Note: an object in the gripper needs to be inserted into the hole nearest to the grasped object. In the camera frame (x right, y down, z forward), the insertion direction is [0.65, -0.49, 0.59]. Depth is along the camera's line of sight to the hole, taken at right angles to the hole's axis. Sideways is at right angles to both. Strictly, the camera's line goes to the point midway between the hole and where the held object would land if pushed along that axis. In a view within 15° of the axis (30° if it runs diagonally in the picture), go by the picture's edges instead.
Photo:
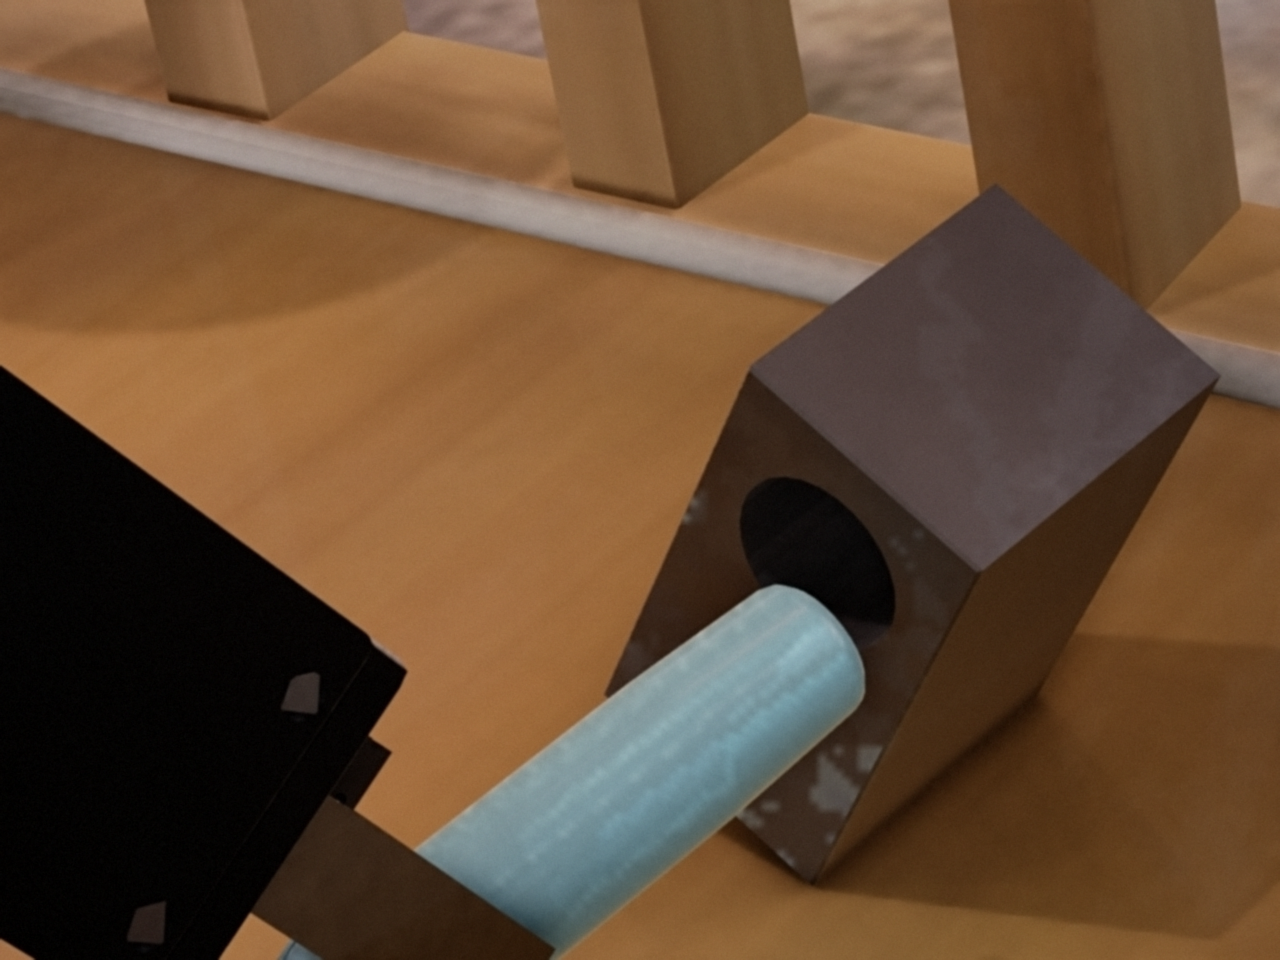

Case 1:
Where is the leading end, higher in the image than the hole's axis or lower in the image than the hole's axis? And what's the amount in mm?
lower, 8.0 mm

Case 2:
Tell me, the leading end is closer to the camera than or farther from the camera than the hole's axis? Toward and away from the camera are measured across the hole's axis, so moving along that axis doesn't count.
closer

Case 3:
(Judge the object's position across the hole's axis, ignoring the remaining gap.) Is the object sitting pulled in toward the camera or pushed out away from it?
Pulled in toward the camera, 12.3 mm.

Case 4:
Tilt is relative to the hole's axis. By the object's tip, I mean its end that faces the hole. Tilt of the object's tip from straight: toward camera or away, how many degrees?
Toward, 12°
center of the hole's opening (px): (816, 564)
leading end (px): (821, 638)
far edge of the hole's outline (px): (770, 601)
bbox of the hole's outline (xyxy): [740, 477, 895, 649]
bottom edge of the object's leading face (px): (867, 695)
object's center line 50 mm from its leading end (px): (535, 866)
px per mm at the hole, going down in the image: 7.5
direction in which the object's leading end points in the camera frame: [0.73, -0.55, 0.41]
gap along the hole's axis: 16.1 mm
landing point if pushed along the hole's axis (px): (898, 576)
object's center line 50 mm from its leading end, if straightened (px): (566, 844)
